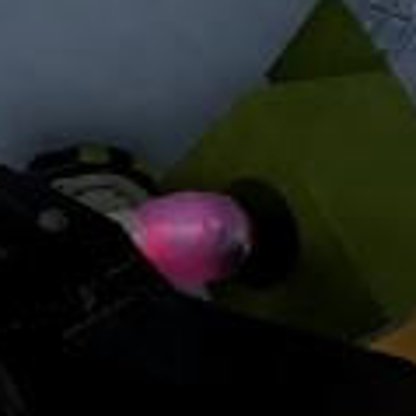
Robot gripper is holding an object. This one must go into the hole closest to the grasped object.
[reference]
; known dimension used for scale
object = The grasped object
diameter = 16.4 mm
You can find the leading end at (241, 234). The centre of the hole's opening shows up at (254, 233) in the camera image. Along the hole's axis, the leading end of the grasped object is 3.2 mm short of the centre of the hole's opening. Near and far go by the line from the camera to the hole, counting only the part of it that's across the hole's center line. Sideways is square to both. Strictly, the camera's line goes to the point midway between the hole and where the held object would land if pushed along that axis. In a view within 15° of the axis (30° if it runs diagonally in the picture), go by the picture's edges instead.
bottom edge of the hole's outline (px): (272, 291)
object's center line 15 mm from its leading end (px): (180, 237)
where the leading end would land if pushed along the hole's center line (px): (252, 230)
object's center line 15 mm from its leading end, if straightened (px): (187, 251)
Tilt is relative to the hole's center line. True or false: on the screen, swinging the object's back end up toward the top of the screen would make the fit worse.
True
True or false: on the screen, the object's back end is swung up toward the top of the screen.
True
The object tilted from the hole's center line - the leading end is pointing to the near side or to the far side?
near side
